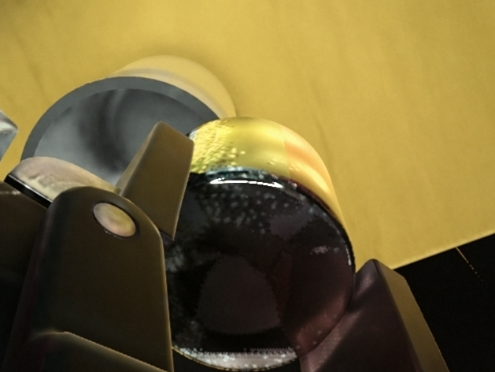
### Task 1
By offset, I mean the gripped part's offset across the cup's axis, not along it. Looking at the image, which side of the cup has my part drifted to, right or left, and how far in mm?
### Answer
Right, 24.9 mm
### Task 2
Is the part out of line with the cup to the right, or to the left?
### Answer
right
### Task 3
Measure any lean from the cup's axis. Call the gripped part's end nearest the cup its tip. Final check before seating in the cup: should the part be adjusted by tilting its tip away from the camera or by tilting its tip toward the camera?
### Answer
It should be adjusted by tilting its tip 5° away from the camera.
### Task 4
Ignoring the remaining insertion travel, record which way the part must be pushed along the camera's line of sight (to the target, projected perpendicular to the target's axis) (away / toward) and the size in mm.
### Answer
Away, 12.1 mm
